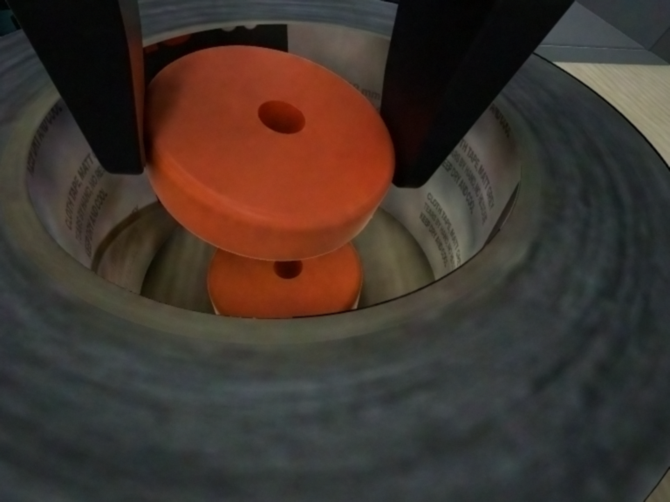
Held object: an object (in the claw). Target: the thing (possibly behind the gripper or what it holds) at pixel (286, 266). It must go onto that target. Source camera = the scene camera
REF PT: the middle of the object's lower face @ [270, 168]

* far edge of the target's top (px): [282, 211]
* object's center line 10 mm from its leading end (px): [281, 120]
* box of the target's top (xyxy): [207, 211, 362, 337]
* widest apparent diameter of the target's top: 156 px
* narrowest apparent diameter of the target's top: 124 px
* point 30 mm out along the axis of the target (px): [280, 165]
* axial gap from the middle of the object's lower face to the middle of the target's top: 32.5 mm
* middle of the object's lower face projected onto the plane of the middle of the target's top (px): [279, 280]

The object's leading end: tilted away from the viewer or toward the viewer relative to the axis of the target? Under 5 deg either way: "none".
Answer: away

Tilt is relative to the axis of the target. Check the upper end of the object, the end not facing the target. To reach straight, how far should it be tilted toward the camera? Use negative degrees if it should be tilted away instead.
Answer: -8°

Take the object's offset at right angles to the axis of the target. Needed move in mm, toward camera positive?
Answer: -3.8 mm

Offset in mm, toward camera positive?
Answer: 3.8 mm

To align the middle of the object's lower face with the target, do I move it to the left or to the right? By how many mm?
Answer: 1.8 mm right

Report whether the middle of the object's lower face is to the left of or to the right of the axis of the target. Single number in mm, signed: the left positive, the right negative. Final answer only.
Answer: 1.8

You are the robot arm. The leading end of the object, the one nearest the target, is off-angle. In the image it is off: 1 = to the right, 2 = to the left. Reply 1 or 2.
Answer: 2

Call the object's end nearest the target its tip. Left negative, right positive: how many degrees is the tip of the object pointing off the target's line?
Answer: -13°
